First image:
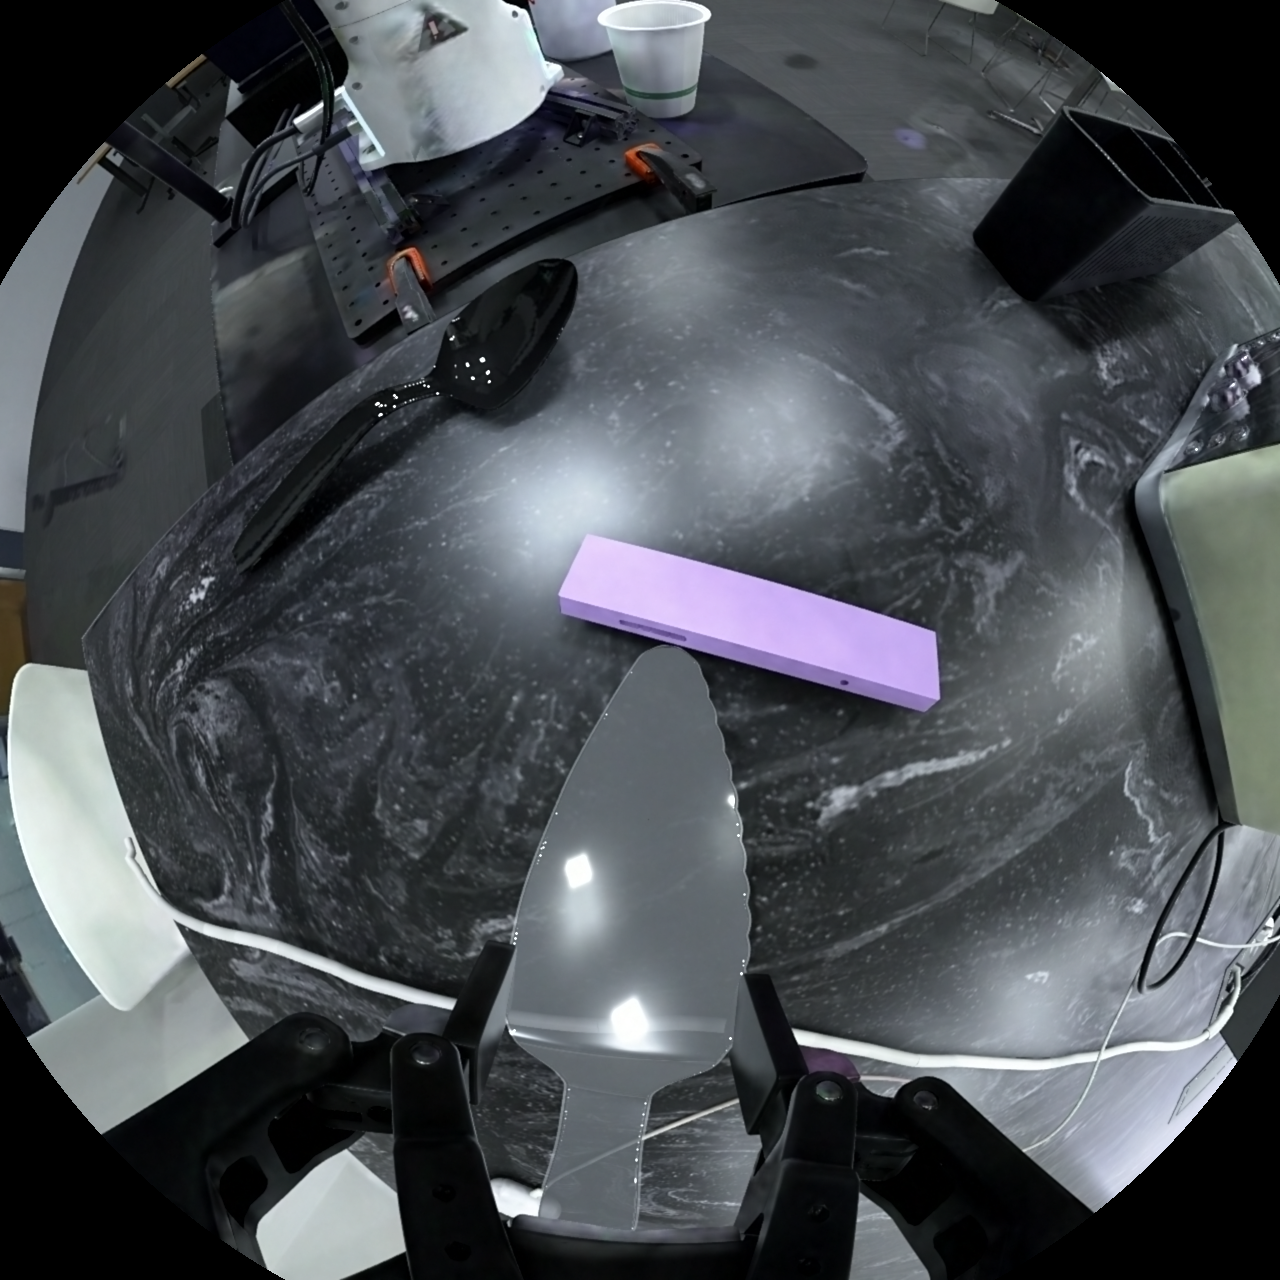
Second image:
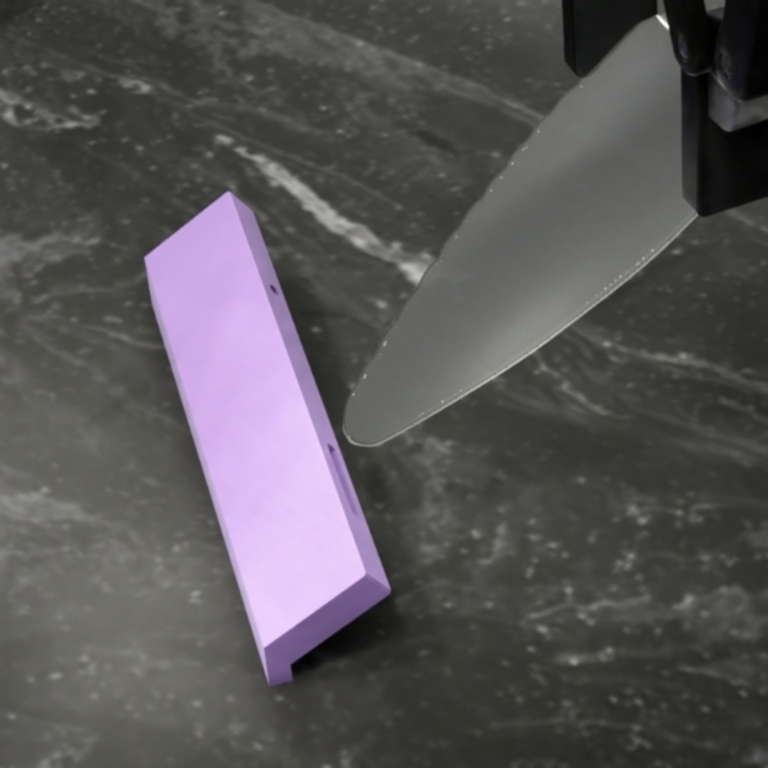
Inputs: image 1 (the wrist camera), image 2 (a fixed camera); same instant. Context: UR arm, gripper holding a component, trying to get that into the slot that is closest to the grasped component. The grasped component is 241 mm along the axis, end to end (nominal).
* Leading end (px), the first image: (671, 645)
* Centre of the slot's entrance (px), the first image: (652, 630)
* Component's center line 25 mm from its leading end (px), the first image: (662, 715)
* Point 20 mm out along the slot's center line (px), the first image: (636, 680)
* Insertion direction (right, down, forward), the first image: [0.27, -0.80, 0.53]
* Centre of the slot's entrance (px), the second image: (342, 479)
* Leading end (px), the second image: (345, 435)
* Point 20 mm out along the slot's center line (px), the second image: (408, 431)
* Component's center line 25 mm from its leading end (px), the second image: (422, 365)
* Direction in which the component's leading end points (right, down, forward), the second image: [-0.73, 0.66, 0.18]
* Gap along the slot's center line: 6.0 mm
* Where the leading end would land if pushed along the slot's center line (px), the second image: (325, 450)
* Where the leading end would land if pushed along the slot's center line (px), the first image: (675, 630)

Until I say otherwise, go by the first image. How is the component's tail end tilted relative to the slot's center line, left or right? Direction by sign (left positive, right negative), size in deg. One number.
-7.6

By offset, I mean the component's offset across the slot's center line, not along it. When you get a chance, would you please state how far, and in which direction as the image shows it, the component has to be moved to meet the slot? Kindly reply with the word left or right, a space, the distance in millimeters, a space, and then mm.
left 7.3 mm

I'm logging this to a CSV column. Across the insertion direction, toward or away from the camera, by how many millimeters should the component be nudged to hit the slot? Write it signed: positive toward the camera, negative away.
-4.1

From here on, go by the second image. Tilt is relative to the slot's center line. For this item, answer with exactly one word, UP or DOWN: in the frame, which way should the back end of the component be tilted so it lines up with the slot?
DOWN

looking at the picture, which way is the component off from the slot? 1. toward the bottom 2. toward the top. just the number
2

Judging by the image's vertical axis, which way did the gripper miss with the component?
Up
